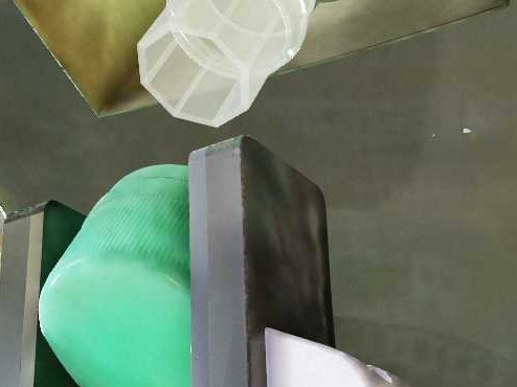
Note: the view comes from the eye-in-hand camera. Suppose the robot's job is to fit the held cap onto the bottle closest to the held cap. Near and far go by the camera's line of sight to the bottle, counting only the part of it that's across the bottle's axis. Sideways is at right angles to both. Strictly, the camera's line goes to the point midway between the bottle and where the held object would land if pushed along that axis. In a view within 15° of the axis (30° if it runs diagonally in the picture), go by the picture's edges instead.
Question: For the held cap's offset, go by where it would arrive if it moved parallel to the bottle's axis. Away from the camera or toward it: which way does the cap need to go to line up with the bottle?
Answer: away
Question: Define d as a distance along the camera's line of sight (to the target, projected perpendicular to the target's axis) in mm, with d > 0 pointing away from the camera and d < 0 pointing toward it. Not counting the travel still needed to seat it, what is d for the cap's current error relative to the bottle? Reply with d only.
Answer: -7
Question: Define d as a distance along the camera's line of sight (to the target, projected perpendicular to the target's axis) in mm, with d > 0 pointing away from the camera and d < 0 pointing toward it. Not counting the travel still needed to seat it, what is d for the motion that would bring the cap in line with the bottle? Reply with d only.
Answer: 7
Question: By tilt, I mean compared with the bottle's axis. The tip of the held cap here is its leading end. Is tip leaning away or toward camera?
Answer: away
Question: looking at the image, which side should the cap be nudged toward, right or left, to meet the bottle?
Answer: left
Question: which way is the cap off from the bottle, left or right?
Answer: right
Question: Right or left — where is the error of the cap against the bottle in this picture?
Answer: Right
